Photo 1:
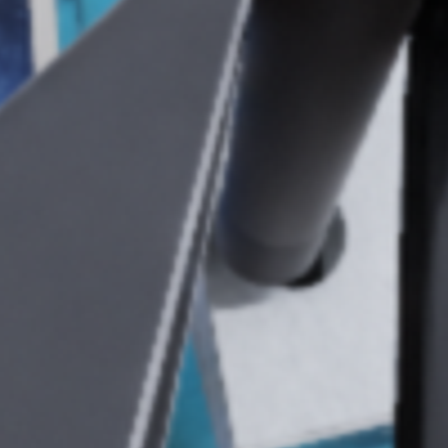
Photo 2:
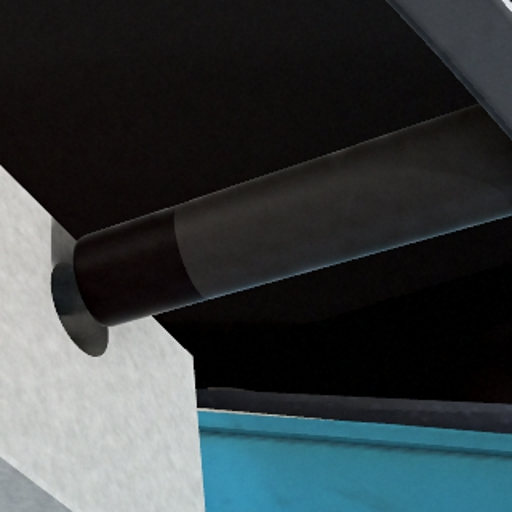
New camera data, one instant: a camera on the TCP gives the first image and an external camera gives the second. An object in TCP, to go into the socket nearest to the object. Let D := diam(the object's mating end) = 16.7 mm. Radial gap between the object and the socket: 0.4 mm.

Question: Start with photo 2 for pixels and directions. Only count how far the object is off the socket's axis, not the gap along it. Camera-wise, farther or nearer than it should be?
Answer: Farther
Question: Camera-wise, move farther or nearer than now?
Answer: Nearer
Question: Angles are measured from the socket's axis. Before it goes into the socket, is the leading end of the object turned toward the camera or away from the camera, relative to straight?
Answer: toward
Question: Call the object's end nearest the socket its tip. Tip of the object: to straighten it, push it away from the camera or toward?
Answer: Away
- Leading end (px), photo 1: (267, 235)
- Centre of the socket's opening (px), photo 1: (292, 232)
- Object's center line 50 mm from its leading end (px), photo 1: (306, 90)
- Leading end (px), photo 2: (92, 282)
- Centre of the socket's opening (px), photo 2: (80, 308)
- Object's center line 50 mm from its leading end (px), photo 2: (380, 194)
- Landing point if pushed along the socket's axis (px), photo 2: (79, 288)
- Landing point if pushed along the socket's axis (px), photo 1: (266, 239)
